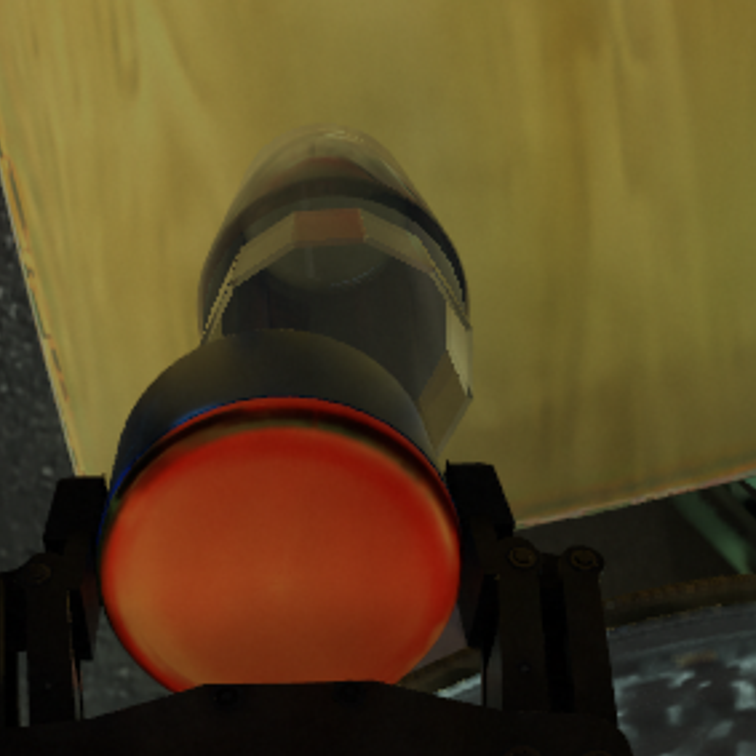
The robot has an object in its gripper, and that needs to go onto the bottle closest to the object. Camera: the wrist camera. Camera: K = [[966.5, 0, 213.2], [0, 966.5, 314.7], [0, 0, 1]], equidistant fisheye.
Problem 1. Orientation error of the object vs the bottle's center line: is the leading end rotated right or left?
Left
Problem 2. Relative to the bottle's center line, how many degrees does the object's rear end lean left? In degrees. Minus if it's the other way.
-4
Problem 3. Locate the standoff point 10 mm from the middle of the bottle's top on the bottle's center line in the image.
[338, 390]
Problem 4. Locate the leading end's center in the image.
[273, 479]
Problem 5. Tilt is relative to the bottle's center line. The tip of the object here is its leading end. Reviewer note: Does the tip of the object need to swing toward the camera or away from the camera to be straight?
The tip needs to swing 2° toward the camera.
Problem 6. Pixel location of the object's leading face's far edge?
[272, 612]
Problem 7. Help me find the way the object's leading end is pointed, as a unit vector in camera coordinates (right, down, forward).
[0.03, -0.25, 0.97]
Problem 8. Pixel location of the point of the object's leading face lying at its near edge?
[274, 326]
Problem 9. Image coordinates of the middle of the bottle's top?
[337, 372]
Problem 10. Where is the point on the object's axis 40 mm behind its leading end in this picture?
[281, 580]
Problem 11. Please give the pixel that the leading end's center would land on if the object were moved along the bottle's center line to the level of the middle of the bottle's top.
[275, 459]
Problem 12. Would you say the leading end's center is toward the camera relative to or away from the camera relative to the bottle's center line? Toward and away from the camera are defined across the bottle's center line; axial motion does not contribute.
Away
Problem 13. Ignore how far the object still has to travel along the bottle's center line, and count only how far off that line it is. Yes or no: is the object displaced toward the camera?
No
